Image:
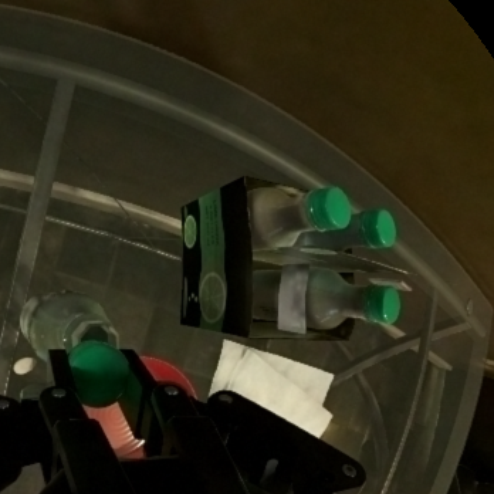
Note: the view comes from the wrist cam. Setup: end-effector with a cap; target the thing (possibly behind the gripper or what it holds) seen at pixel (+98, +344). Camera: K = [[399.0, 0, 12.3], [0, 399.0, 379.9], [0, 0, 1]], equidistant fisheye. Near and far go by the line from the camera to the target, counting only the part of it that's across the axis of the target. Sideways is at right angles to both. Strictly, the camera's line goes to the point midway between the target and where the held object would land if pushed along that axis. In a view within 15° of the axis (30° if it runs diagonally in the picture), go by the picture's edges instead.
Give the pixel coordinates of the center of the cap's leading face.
(92, 370)
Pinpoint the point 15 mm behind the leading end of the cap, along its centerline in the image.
(99, 376)
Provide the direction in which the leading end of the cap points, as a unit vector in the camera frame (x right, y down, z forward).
[0.01, -0.18, 0.98]
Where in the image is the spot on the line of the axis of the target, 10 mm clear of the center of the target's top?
(105, 347)
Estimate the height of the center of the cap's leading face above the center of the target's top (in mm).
10.0 mm
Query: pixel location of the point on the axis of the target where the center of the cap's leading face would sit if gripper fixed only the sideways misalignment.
(105, 347)
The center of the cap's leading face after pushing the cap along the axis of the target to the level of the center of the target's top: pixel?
(86, 365)
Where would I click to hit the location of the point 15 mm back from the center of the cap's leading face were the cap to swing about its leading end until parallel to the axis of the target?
(101, 377)
